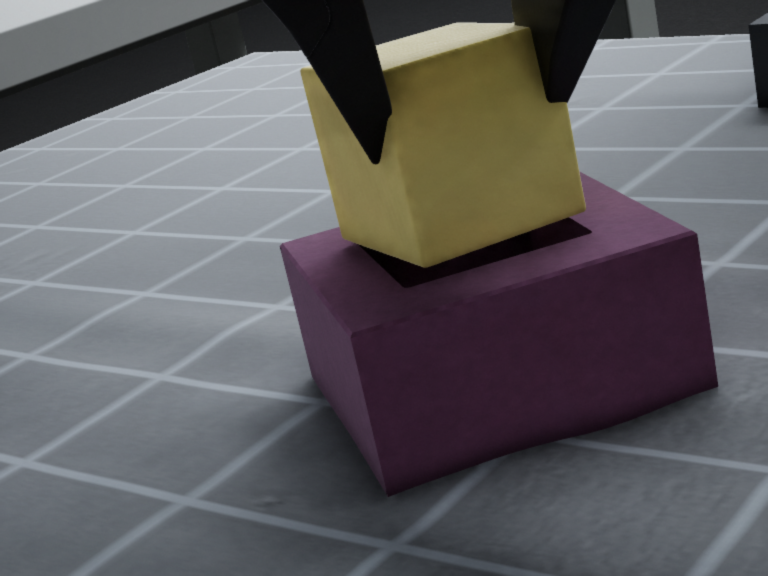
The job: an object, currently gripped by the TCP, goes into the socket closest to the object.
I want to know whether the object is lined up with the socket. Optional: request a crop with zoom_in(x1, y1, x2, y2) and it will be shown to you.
zoom_in(240, 0, 640, 400)
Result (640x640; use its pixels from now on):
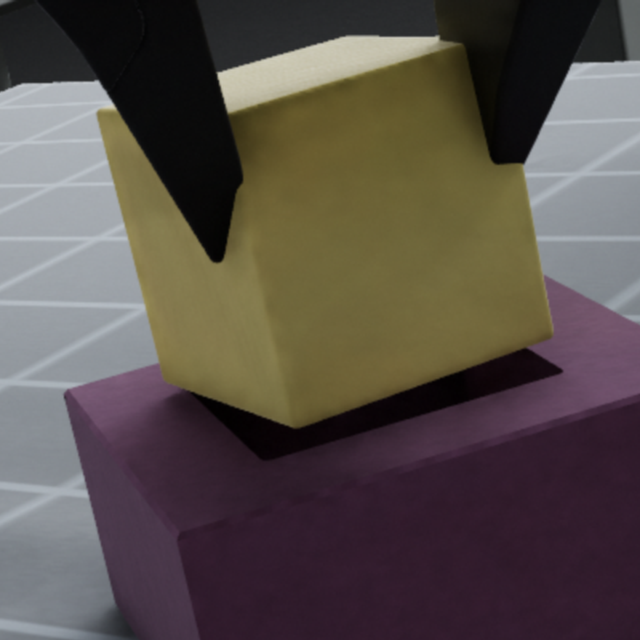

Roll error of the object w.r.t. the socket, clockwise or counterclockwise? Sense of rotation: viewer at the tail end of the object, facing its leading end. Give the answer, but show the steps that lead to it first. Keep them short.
Across its leading end, its midline runs from [222, 406] to [476, 318]
Matched to the socket, that would run from [213, 401] to [488, 322]
So it's rolled about 10° counterclockwise
Final answer: Counterclockwise

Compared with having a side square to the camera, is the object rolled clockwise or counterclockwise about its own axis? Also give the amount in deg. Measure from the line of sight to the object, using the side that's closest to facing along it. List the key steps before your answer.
Across its leading end, its midline runs from [222, 406] to [476, 318]
Square to the camera, that would run from [208, 392] to [497, 331]
So it's rolled about 25° counterclockwise
Final answer: Counterclockwise, 25°

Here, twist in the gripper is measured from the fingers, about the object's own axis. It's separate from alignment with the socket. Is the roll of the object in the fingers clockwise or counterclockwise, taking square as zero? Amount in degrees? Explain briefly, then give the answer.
Across its leading end, its midline runs from [222, 406] to [476, 318]
Square in the fingers, that would run from [212, 400] to [490, 323]
So it's rolled about 12° counterclockwise
Final answer: Counterclockwise, 12°

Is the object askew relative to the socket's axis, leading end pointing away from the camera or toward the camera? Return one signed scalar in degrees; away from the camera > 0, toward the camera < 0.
-3

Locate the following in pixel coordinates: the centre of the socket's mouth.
[361, 375]

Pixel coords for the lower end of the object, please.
[352, 361]

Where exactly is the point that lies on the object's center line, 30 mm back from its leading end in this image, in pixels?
[300, 110]

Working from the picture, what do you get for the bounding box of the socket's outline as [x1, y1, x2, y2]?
[176, 300, 566, 463]

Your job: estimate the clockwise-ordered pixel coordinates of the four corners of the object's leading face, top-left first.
[162, 383], [405, 300], [557, 338], [290, 433]

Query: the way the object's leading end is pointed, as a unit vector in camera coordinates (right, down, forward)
[0.21, 0.93, 0.29]

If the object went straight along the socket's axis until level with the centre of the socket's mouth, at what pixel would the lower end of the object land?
[355, 377]

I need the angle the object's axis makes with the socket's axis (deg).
3°
